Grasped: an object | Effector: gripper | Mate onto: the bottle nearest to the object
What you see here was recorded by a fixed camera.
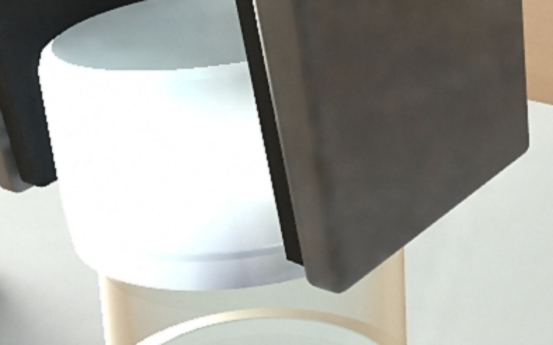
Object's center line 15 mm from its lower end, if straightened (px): x=238, y=71
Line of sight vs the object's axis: 67 degrees
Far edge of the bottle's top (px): x=245, y=179
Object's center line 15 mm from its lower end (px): x=228, y=72
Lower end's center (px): x=247, y=206
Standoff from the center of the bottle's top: 3 mm
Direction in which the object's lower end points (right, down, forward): [0.12, 0.94, 0.31]
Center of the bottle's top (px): x=249, y=236

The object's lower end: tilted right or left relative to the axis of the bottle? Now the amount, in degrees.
4 degrees right

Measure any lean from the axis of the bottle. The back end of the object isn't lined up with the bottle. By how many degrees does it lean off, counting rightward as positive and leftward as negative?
-4°
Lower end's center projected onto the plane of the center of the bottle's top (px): x=249, y=236
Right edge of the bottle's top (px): x=402, y=226
